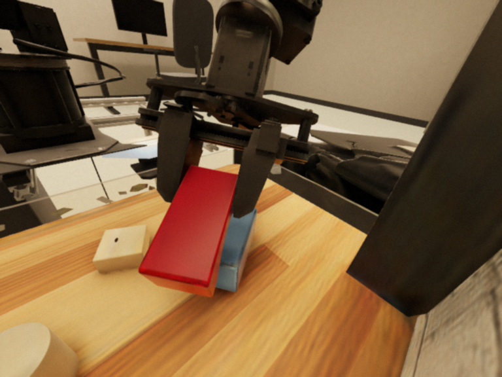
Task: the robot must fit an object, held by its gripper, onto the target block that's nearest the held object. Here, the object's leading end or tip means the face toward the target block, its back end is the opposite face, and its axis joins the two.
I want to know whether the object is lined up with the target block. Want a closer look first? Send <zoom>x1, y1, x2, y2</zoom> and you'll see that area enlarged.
<zoom>0, 87, 290, 377</zoom>
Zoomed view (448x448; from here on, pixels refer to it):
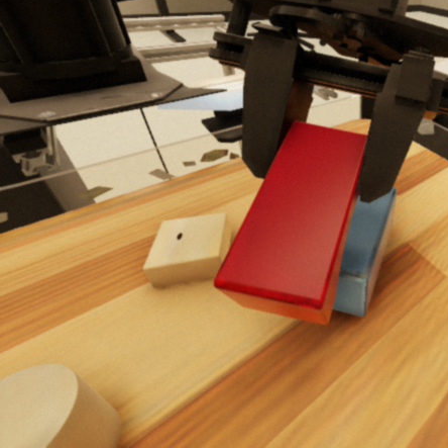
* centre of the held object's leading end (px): [314, 232]
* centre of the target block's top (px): [356, 218]
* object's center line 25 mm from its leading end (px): [306, 202]
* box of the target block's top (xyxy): [301, 176, 397, 278]
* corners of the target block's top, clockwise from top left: [349, 176], [397, 186], [368, 278], [301, 261]
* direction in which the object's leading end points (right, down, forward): [-0.10, 0.59, 0.80]
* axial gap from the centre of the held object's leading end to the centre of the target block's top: 12.5 mm
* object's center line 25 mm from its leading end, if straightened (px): [310, 181]
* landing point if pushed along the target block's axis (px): [315, 253]
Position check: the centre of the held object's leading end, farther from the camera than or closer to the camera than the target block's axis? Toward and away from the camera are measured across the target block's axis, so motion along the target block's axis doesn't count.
closer
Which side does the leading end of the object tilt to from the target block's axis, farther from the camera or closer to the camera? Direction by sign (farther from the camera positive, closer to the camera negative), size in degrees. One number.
20.7
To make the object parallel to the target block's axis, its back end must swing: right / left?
right
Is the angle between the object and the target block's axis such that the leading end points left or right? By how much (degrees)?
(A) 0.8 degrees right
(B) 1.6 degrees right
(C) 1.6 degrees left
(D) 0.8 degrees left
B
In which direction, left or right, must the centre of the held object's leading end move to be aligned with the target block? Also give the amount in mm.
right, 18.2 mm
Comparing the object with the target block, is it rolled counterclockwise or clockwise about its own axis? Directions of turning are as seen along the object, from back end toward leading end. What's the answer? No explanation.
counterclockwise
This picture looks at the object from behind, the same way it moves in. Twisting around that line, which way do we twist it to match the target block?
Clockwise.
